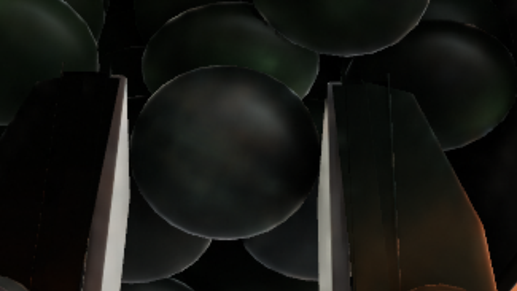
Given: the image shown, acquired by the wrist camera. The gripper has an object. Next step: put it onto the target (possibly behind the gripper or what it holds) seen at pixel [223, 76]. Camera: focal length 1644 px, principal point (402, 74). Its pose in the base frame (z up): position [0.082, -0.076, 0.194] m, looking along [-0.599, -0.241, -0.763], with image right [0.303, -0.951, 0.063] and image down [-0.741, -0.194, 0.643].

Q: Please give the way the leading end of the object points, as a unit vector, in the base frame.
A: [-0.27, -0.08, -0.96]

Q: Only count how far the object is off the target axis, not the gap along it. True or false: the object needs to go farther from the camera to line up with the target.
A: False

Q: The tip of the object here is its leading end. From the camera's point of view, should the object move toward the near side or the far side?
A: Toward the near side.

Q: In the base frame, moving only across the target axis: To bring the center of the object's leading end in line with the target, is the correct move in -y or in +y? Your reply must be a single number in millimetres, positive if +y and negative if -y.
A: 1.0

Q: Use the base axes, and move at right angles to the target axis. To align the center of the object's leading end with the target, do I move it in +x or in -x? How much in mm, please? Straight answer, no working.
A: +x, 1.8 mm

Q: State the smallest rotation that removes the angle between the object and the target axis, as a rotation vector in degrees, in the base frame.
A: [4, -16, 0]

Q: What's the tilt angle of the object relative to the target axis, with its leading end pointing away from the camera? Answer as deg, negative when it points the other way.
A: 16
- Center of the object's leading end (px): (226, 146)
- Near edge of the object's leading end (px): (229, 60)
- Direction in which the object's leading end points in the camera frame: [-0.07, -0.40, 0.91]
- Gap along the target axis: 9.8 mm
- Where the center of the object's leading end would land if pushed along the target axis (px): (227, 89)
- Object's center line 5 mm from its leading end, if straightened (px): (225, 177)
